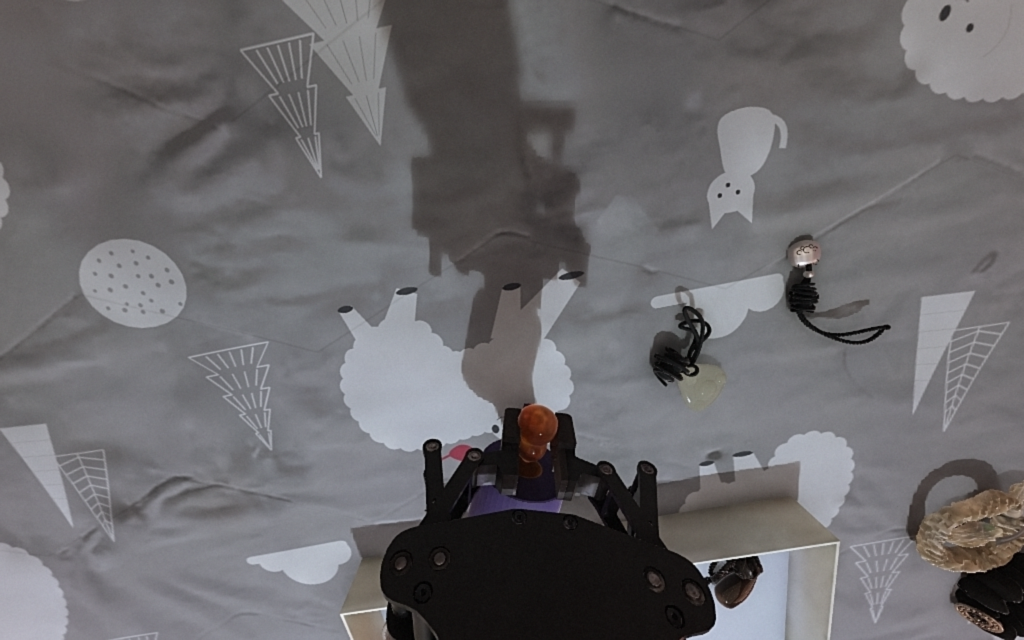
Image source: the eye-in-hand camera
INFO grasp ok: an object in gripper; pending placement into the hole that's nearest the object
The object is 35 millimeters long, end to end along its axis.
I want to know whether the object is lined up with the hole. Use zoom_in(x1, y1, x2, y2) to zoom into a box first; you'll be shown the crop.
zoom_in(460, 370, 600, 510)
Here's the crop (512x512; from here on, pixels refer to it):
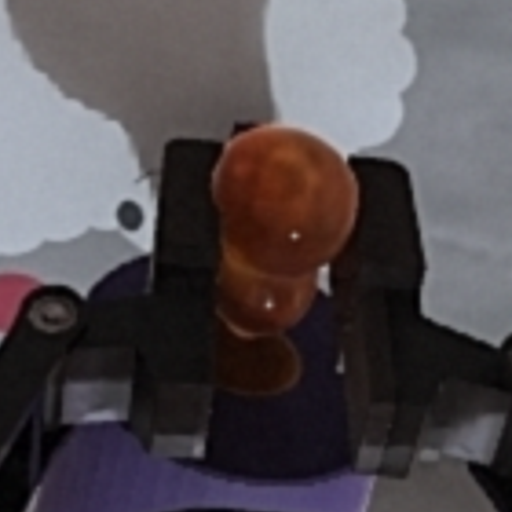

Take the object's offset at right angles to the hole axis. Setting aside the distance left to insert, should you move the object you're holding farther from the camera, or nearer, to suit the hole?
Nearer

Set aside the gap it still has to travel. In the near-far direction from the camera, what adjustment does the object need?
Move it nearer the camera.

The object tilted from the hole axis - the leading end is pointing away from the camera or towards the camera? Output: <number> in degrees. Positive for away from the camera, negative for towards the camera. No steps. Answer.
20

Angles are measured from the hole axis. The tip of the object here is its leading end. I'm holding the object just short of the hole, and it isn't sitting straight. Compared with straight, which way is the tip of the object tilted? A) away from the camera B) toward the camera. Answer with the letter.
A

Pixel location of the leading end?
[244, 327]

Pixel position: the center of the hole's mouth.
[236, 350]

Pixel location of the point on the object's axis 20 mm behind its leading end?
[271, 234]

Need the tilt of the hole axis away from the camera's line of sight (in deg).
53

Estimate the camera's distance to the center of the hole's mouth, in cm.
17.0 cm

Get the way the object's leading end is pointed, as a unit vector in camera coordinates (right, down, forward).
[-0.14, 0.82, 0.55]

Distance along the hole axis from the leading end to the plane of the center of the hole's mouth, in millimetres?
2 mm

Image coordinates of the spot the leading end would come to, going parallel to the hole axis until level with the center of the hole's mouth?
[241, 338]

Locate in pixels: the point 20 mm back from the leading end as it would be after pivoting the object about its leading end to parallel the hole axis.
[278, 198]
